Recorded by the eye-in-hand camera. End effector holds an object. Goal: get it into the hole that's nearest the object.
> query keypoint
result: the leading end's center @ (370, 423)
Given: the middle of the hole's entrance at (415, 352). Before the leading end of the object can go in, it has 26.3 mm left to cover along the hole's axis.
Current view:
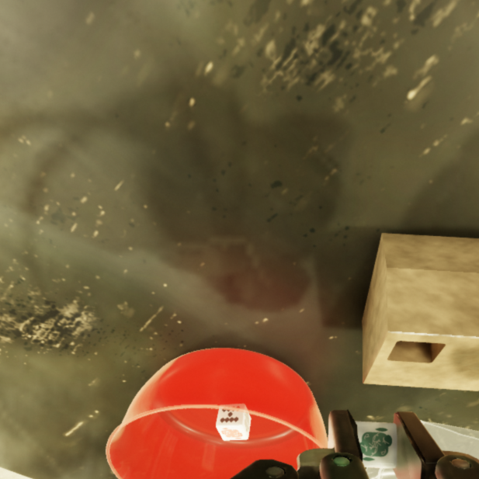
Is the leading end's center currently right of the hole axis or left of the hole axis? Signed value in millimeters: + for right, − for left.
-16.6

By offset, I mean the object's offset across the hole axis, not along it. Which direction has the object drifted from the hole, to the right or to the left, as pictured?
It has drifted to the left.

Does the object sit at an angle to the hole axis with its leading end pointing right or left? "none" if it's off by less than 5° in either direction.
none

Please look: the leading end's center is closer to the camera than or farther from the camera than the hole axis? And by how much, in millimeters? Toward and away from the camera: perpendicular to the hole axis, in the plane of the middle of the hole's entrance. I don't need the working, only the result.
4.5 mm farther

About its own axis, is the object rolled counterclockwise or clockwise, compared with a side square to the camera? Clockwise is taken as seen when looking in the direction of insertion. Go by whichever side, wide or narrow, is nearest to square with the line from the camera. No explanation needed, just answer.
clockwise

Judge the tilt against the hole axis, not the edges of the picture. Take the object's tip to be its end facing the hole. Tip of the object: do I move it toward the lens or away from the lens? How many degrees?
Away from the lens, 11°

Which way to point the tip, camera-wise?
Away from the camera.

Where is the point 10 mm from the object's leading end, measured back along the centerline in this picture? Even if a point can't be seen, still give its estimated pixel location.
(370, 451)

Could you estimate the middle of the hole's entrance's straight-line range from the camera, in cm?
18.3 cm

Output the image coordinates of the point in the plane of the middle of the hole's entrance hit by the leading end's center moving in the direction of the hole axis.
(370, 358)
